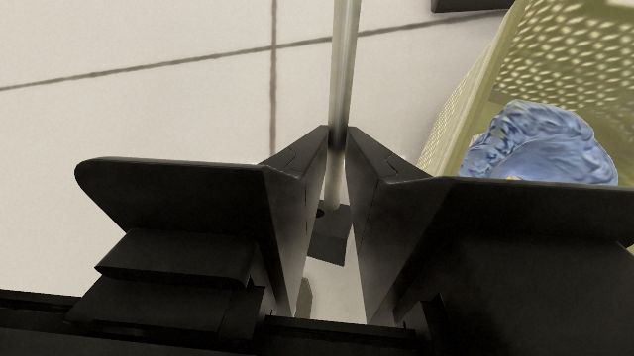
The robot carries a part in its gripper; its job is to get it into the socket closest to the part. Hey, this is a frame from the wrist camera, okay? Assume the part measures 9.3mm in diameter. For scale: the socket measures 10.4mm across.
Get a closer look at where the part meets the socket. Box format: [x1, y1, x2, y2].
[290, 120, 390, 220]
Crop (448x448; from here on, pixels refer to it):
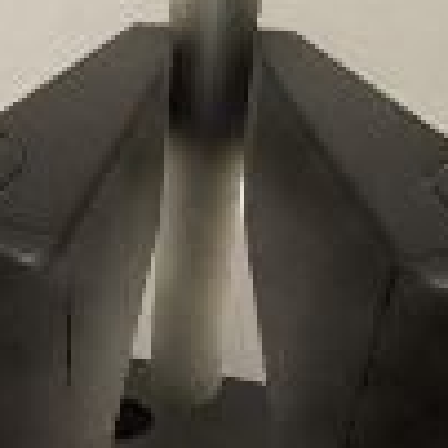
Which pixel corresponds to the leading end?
(183, 388)
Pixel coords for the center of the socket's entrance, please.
(115, 417)
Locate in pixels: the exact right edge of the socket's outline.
(154, 419)
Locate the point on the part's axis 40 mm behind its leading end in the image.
(205, 107)
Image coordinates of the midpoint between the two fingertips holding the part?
(200, 74)
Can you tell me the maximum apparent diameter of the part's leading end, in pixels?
70 px
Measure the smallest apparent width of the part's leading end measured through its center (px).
45 px
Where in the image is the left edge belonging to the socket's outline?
(76, 415)
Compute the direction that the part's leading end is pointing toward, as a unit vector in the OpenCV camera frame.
[-0.02, 0.85, 0.53]
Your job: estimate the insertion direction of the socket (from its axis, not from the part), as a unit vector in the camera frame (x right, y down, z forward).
[-0.04, 0.92, 0.39]
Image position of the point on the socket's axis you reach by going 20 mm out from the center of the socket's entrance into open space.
(120, 283)
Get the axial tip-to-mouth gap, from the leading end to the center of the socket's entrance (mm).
5 mm
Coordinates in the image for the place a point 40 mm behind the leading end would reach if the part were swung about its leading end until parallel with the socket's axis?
(205, 89)
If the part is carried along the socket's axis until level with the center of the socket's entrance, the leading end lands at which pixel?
(181, 422)
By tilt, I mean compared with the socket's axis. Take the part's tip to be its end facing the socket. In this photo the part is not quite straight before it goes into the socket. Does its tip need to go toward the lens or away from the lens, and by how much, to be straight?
Toward the lens, 10°
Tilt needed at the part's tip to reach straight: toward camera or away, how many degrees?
Toward, 10°
